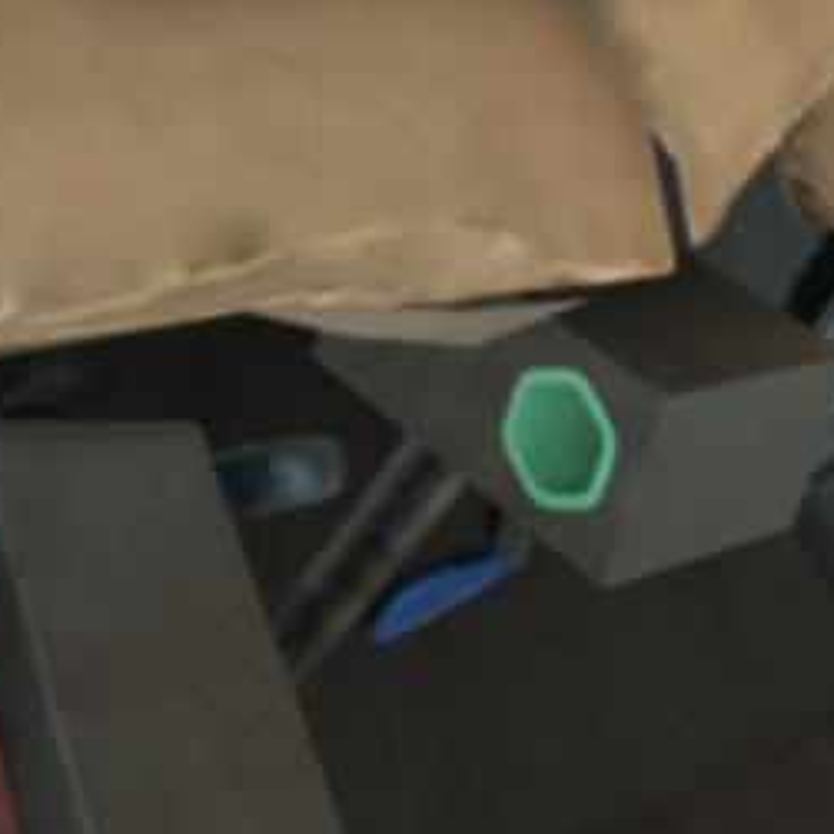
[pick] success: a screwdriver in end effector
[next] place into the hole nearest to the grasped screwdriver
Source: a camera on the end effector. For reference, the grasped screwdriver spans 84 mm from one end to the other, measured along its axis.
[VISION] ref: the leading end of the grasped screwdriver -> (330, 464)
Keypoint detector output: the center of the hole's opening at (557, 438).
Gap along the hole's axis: 32 mm
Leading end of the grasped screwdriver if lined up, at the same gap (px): (296, 499)
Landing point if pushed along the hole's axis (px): (591, 407)
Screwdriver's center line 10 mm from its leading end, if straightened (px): (230, 486)

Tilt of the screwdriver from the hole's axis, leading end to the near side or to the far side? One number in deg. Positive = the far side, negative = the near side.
6

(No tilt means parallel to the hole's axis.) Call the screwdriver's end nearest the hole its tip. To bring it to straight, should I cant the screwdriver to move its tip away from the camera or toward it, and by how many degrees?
Tip toward the camera, 6°

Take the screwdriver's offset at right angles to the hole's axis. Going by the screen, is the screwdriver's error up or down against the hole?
The error is up on the screen.

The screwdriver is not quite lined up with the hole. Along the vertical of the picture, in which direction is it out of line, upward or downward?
Upward

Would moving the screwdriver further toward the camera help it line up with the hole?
No
